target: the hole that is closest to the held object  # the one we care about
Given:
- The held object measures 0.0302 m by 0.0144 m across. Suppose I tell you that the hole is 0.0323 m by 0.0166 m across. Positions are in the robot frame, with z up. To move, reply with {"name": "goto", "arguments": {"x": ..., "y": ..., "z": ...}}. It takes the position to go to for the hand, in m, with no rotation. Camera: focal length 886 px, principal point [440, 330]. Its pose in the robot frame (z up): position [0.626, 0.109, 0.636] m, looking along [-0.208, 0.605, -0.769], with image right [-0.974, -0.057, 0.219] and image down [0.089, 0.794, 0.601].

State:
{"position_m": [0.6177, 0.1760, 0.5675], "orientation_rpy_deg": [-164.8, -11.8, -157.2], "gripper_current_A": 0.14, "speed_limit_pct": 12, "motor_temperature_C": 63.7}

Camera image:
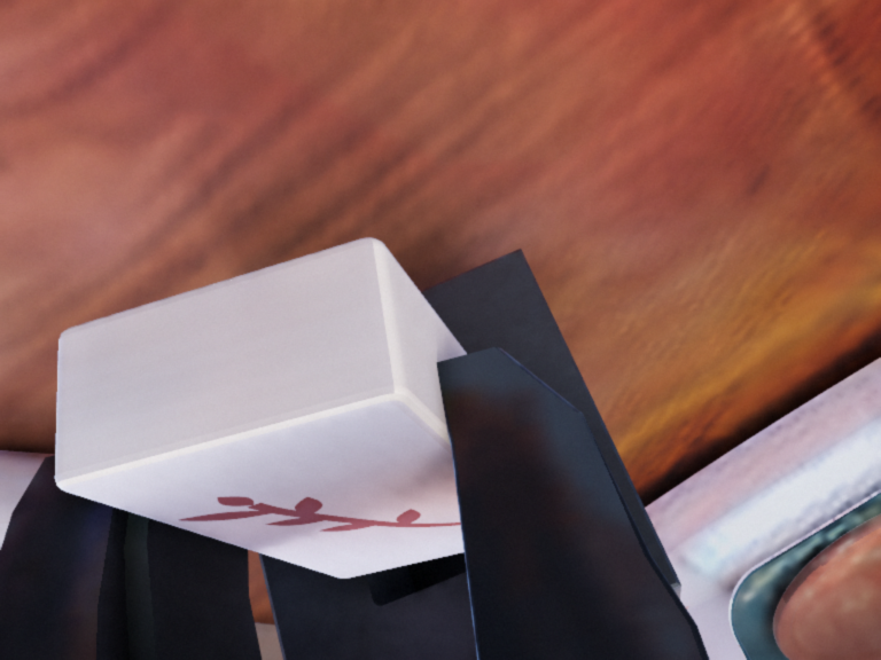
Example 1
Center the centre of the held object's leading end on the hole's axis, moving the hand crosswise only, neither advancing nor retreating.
{"name": "goto", "arguments": {"x": 0.6161, "y": 0.1750, "z": 0.5667}}
